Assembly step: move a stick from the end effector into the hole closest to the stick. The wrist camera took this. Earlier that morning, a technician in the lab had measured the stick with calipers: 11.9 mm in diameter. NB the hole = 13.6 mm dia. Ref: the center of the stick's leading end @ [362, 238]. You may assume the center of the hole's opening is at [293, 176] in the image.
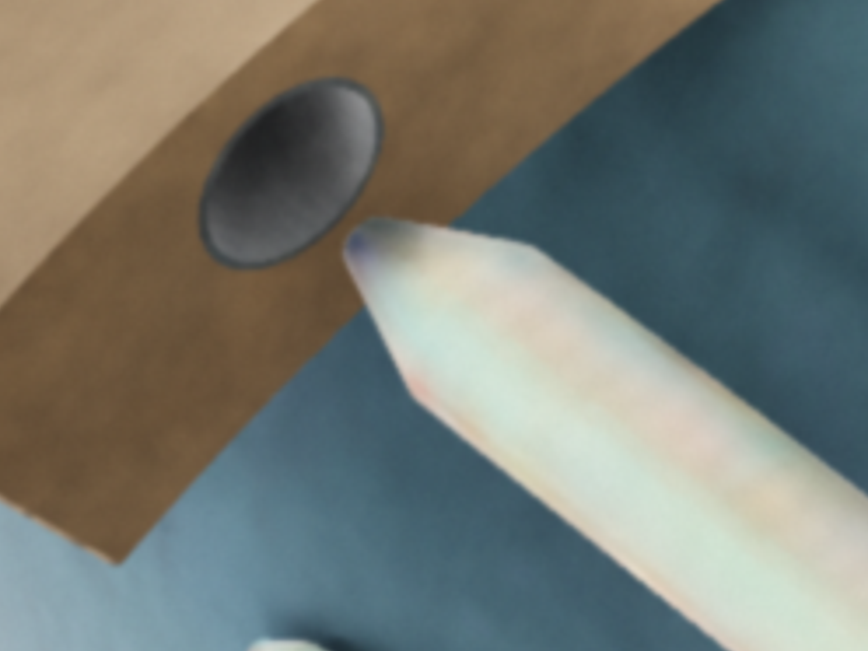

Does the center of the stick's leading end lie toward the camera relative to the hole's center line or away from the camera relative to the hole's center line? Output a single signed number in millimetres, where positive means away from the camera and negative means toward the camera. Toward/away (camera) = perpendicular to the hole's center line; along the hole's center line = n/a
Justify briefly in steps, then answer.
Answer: Leading end at [362, 238], hole at [293, 176]
Gap along the axis ≈ 6.4 mm
Pushed straight in, it lands at [309, 191]
Its miss has a component of 22.3 px away from the camera
Scale that way ≈ 8.97 px/mm
Offset = 22.3 / 8.97 = 2.5 mm
Answer: 2.5
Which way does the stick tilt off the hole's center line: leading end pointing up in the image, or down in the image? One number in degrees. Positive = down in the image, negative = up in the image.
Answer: 4
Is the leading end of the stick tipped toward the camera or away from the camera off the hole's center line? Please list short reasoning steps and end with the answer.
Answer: Leading end at [362, 238]
30 mm back along its center line: [699, 496]
If it were straight, that would be at [672, 517]
The difference has a component of 7.6 px away from the camera
At about 5.47 px/mm, that's 7.6 / 5.47 = 1.4 mm
Its rear end leans asin(1.4 / 30) = 3° that way, so its leading end points toward the camera
Answer: toward
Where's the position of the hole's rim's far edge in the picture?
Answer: [337, 215]
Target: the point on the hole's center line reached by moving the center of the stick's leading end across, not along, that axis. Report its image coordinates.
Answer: [347, 223]
